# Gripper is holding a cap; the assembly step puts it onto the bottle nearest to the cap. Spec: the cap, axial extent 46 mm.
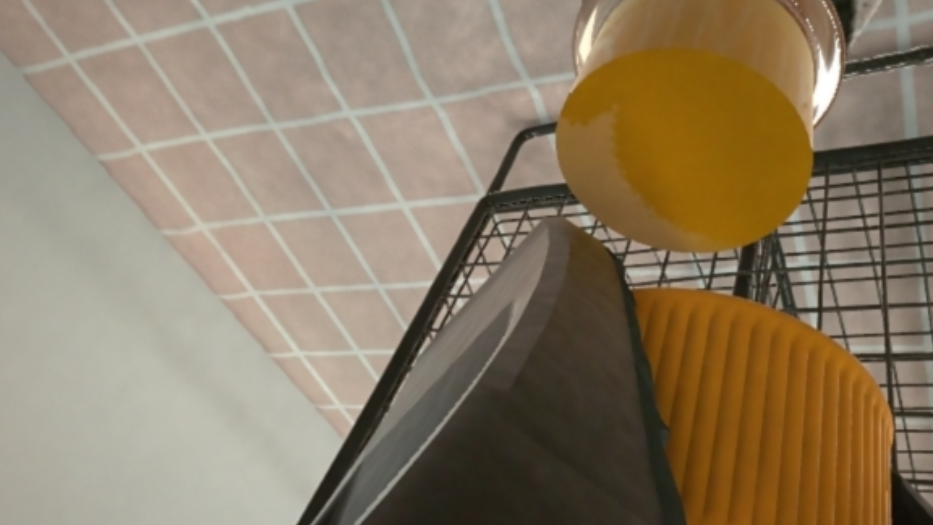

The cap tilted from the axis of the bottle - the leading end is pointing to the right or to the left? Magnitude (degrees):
0 deg

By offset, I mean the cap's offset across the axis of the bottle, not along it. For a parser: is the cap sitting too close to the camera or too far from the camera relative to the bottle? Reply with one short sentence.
It is too far from the camera.

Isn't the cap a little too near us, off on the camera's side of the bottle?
No

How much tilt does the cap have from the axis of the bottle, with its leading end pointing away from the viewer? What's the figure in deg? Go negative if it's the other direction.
-1

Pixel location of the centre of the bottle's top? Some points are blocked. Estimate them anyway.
(679, 160)

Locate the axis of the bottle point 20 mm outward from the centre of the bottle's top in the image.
(643, 312)

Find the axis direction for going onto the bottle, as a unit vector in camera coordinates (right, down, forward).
[0.26, -0.62, 0.74]

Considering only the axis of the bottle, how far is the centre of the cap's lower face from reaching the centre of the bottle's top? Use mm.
19 mm

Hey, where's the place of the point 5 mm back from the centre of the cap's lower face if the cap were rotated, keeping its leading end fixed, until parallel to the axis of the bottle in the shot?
(690, 456)

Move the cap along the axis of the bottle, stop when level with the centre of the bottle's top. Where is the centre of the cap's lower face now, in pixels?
(719, 254)
